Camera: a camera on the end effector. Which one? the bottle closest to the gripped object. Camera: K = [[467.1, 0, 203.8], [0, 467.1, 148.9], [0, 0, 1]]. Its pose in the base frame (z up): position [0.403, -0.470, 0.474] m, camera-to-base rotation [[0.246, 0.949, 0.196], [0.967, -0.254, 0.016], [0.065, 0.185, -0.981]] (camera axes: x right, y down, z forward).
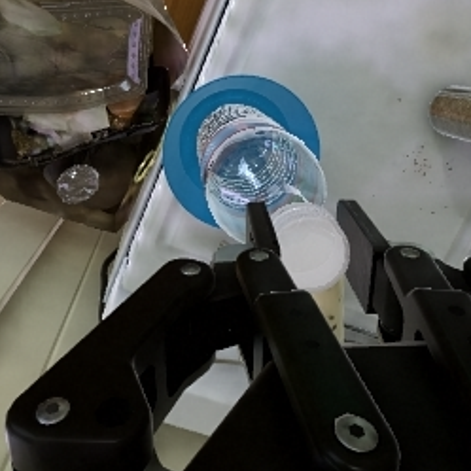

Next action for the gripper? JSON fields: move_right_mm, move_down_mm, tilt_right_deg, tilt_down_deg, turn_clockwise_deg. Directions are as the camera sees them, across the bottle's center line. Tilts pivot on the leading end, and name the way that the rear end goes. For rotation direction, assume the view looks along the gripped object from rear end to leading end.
{"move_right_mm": 3.0, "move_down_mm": 4.1, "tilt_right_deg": 4, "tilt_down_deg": 2, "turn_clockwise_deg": 0}

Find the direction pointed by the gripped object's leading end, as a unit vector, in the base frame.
[0.05, 0.06, -1.00]

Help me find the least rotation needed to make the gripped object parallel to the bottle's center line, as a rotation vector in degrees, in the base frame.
[-4, 3, 0]

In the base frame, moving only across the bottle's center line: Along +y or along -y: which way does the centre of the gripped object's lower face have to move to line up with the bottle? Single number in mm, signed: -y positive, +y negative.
-1.9
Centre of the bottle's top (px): [286, 220]
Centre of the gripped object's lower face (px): [300, 240]
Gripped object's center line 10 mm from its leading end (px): [306, 250]
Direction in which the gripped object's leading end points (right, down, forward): [0.01, -0.15, 0.99]
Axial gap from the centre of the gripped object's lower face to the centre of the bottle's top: 33.1 mm
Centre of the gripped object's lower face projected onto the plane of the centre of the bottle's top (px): [280, 211]
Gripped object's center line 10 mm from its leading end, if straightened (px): [308, 251]
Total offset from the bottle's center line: 5.1 mm
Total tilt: 5°
